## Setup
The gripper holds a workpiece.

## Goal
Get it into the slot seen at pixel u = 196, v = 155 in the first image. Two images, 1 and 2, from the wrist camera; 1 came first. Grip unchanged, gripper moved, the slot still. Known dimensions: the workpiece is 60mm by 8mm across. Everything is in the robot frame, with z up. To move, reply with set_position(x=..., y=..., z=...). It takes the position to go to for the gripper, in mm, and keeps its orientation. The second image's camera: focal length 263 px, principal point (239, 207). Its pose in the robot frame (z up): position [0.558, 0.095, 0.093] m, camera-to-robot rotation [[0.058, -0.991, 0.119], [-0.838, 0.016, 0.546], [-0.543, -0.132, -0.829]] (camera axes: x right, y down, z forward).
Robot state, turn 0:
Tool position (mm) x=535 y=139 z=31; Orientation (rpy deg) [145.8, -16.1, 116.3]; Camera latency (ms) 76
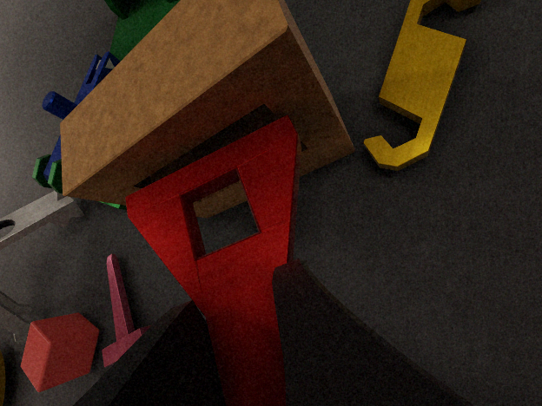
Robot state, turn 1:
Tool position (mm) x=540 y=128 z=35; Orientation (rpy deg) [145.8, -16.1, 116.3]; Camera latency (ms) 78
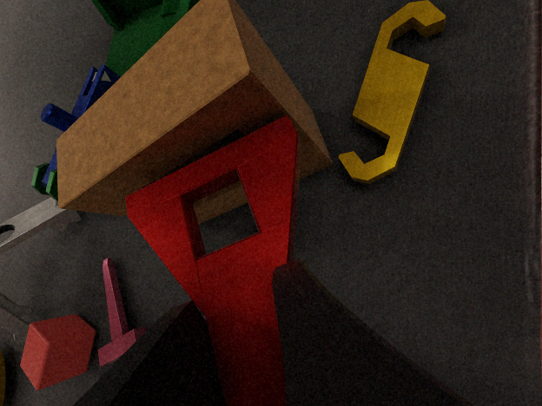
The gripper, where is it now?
x=540 y=128 z=35
